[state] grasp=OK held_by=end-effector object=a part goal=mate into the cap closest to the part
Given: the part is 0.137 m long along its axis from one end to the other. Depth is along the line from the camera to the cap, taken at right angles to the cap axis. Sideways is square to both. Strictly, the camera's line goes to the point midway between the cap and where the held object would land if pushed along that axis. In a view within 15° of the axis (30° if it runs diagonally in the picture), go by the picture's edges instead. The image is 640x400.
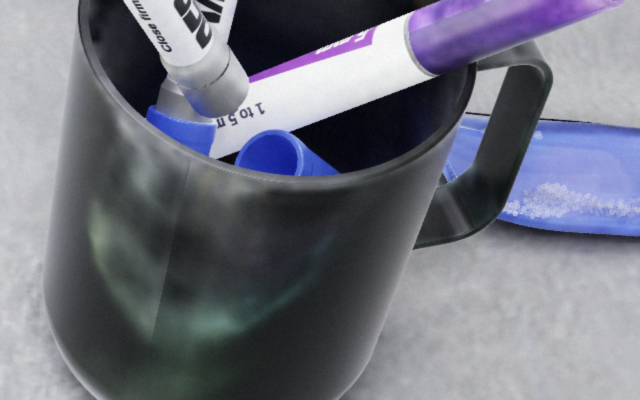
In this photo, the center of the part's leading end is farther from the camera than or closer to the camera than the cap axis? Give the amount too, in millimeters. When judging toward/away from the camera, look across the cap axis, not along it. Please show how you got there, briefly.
Leading end at (232, 110), cap at (268, 165)
Gap along the axis ≈ 23.5 mm
Pushed straight in, it lands at (284, 149)
Its miss has a component of 3.7 px closer to the camera
Scale that way ≈ 3.88 px/mm
Offset = 3.7 / 3.88 = 1.0 mm
So: 1.0 mm closer

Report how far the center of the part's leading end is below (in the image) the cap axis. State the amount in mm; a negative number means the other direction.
-5.0

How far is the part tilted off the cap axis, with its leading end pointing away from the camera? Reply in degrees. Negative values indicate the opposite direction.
0

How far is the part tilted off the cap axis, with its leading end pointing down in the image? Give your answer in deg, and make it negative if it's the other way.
12
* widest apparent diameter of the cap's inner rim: 67 px
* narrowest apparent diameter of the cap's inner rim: 55 px
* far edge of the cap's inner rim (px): (245, 149)
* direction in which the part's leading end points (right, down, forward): [0.31, 0.48, 0.82]
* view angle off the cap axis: 35°
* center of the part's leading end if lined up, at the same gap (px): (215, 128)
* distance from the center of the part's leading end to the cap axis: 5.1 mm
